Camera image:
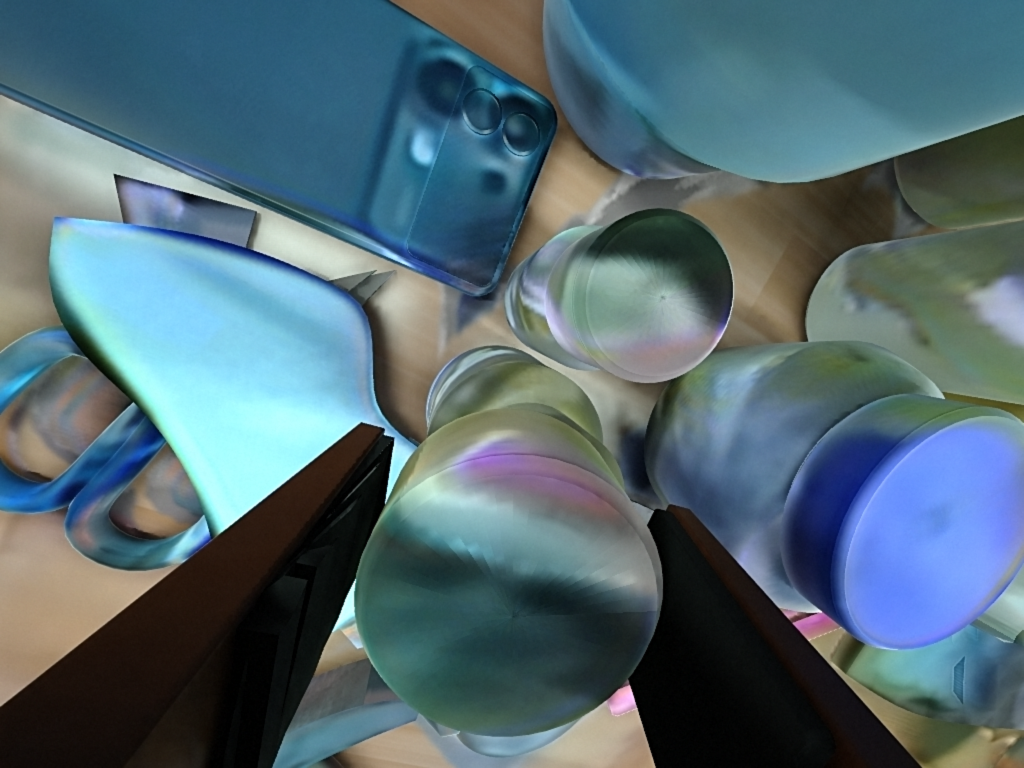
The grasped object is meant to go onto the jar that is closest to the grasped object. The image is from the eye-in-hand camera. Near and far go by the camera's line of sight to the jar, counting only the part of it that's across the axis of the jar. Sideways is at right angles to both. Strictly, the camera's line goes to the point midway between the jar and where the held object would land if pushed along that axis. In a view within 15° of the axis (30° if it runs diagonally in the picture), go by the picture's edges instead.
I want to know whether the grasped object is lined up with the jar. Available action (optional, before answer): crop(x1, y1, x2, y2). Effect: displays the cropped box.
crop(220, 268, 720, 768)
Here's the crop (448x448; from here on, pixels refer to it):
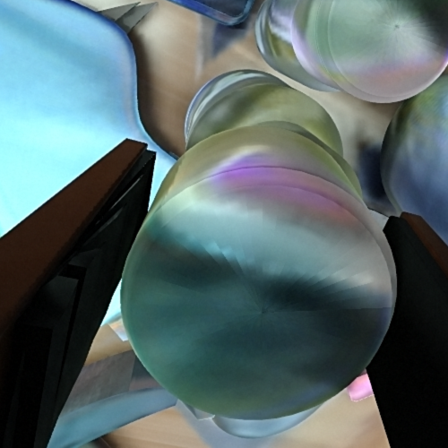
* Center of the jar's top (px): (294, 212)
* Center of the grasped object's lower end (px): (255, 229)
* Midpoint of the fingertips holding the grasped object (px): (261, 236)
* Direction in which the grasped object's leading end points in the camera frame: [-0.05, -0.21, 0.98]
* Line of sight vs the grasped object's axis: 33 degrees
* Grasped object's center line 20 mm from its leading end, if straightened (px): (276, 296)
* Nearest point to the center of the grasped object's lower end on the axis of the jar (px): (303, 228)
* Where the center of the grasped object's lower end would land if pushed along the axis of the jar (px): (250, 212)
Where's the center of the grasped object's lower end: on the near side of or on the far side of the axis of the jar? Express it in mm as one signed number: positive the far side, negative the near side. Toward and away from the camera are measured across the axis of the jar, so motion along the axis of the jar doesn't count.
-5.2
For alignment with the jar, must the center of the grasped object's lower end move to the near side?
No
